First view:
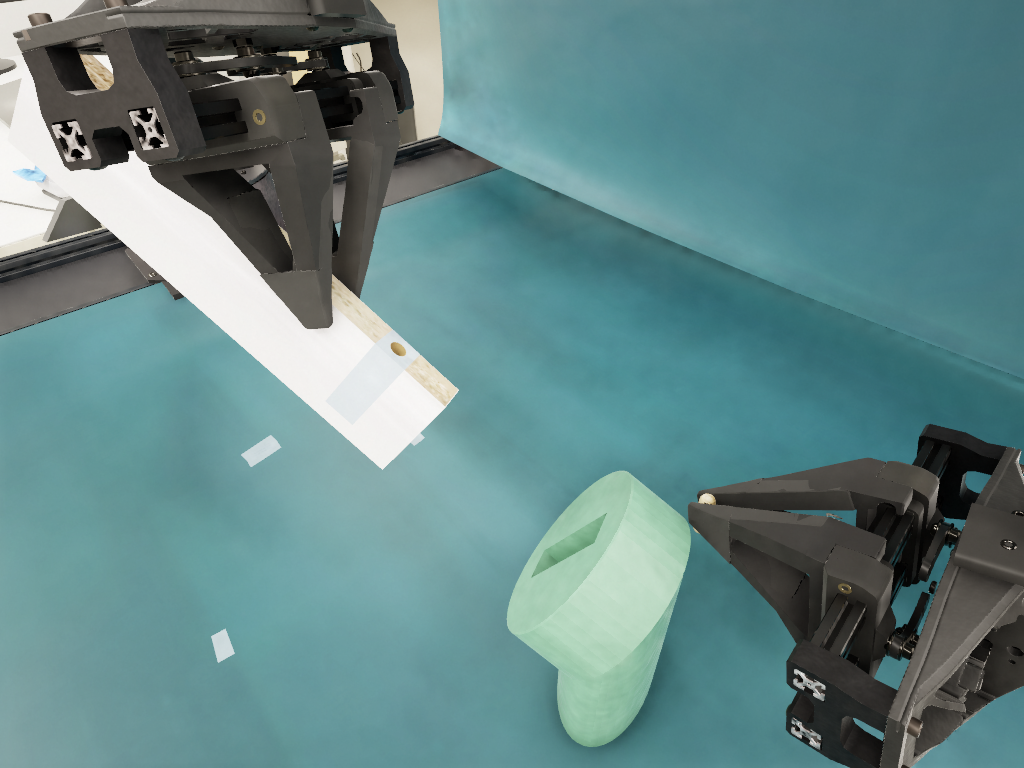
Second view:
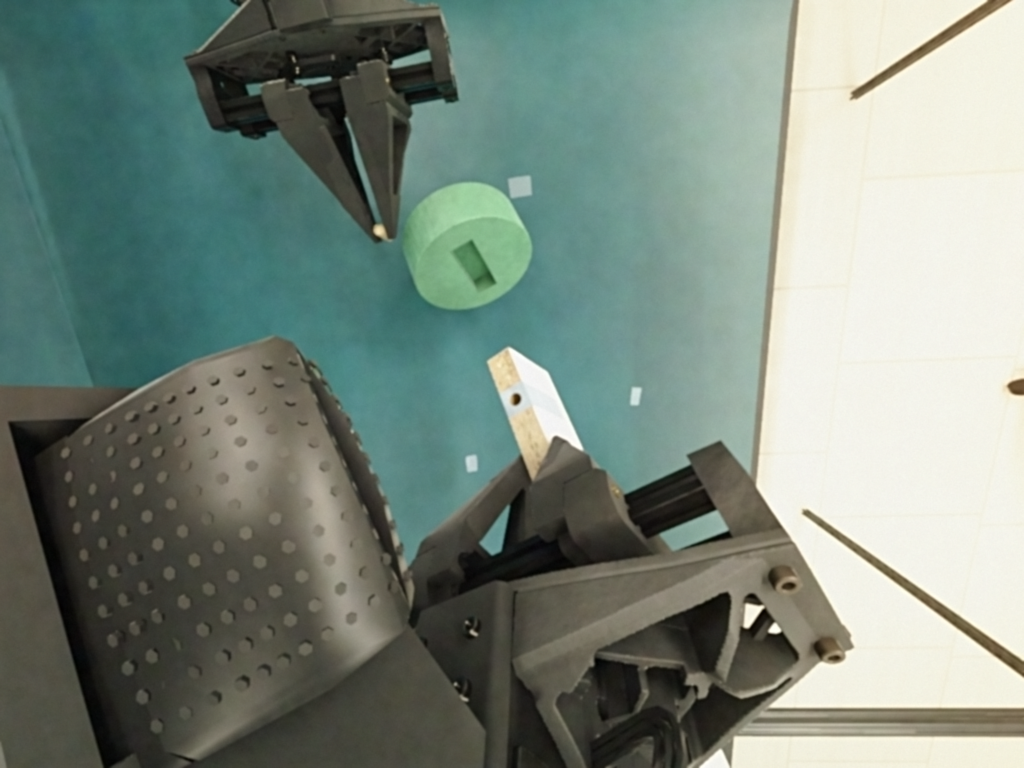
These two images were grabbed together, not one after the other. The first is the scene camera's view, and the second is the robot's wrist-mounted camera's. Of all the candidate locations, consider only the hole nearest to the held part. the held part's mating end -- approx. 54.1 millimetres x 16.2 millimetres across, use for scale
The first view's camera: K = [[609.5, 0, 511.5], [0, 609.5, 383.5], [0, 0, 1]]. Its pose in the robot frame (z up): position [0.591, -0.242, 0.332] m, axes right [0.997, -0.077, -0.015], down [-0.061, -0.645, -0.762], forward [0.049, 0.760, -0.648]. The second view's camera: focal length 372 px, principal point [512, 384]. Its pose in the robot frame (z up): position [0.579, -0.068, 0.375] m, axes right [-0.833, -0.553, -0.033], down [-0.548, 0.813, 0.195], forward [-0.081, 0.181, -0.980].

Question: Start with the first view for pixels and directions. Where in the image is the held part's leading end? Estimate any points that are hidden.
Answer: [419, 431]
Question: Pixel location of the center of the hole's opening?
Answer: [567, 546]
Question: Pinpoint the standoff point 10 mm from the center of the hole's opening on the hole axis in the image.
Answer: [551, 534]
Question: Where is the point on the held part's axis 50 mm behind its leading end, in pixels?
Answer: [339, 358]
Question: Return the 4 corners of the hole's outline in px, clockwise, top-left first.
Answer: [544, 550], [607, 512], [594, 542], [530, 578]
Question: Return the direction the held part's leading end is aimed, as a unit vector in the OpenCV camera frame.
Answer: [0.73, 0.68, 0.11]
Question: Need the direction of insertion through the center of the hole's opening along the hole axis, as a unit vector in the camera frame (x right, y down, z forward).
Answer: [0.77, 0.63, 0.07]
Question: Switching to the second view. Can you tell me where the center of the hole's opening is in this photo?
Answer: [475, 268]
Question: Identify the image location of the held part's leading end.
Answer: [519, 367]
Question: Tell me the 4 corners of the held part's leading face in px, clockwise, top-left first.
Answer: [487, 361], [508, 347], [547, 372], [528, 383]
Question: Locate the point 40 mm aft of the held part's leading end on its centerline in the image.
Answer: [541, 419]
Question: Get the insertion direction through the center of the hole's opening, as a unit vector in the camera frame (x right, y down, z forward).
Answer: [-0.37, -0.84, 0.39]
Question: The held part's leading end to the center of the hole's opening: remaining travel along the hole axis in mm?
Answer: 90 mm
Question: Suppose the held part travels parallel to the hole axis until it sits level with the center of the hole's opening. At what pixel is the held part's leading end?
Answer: [475, 270]
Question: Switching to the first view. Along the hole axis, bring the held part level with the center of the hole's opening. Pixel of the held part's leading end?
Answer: [565, 547]
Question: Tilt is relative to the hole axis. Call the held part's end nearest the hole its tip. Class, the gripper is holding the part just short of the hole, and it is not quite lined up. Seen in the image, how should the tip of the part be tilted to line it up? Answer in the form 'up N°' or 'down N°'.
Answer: up 3°
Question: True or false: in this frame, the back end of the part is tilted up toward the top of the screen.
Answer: True
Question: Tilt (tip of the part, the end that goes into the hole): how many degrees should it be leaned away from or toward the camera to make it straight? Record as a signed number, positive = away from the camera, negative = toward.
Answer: -3°
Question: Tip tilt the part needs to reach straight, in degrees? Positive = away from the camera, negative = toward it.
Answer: -3°
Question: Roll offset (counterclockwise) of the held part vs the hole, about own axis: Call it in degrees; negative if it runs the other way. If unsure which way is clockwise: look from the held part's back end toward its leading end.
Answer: 14
